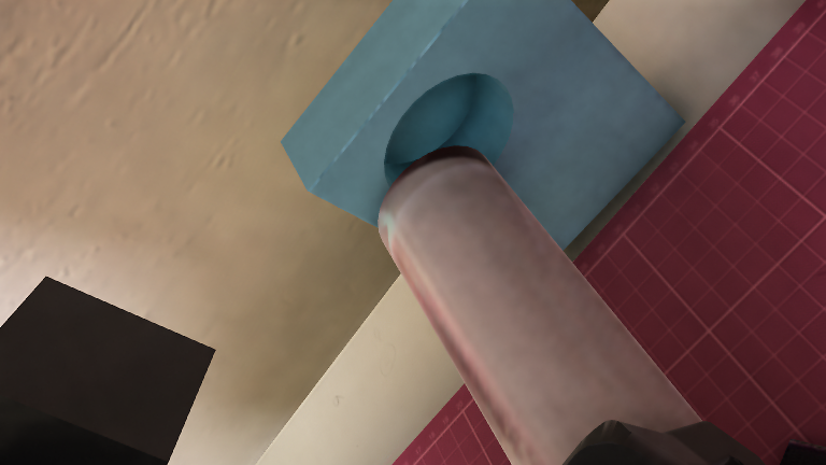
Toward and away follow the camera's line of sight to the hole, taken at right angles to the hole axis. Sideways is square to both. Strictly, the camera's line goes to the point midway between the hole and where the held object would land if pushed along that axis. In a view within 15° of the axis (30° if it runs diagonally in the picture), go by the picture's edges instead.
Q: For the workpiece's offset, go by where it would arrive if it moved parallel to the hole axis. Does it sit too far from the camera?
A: Yes.
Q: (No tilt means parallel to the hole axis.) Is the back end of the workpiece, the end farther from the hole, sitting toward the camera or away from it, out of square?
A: Toward the camera
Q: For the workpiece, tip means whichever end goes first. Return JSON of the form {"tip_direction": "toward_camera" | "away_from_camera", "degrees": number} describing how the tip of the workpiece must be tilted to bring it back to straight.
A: {"tip_direction": "toward_camera", "degrees": 2}
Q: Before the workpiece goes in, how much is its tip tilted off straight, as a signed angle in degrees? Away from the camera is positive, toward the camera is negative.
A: +2°
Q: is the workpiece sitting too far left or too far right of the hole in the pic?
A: too far left
